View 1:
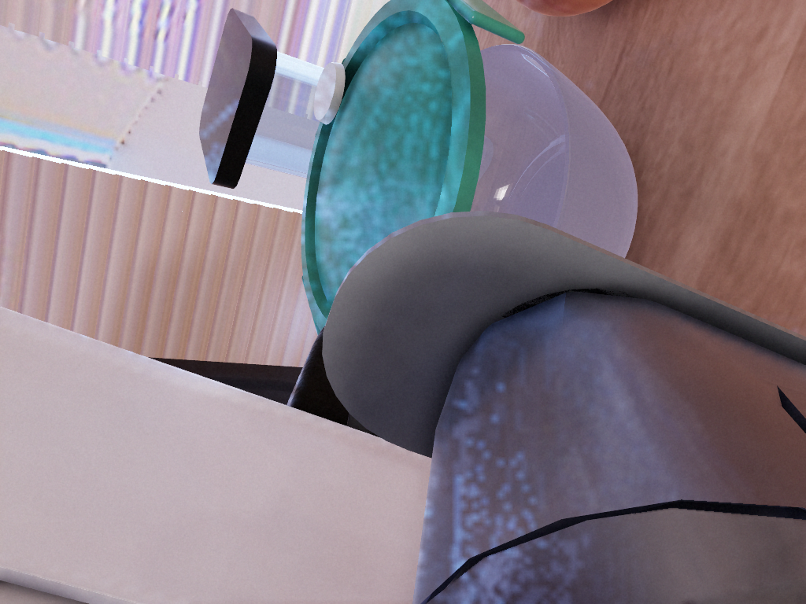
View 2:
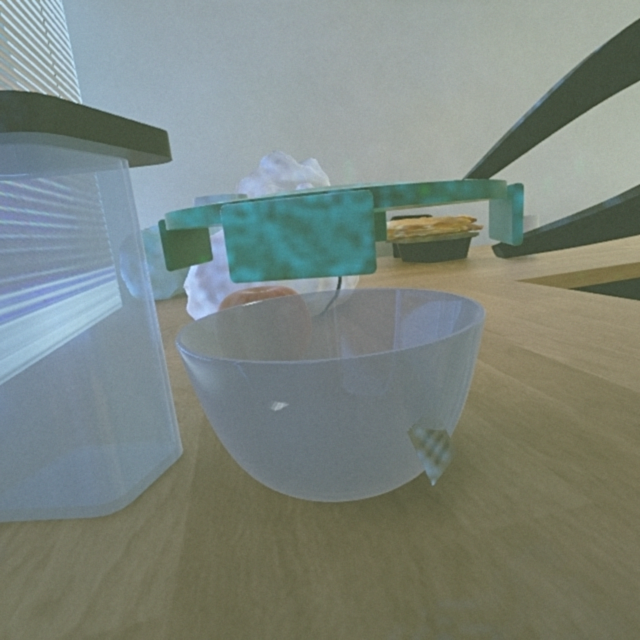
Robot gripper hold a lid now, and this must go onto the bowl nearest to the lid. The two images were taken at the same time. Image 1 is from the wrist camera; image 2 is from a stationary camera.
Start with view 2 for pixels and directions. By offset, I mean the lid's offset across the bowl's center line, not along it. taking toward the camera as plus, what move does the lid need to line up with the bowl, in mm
+1.6 mm
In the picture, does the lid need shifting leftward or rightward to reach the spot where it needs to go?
It needs shifting leftward.
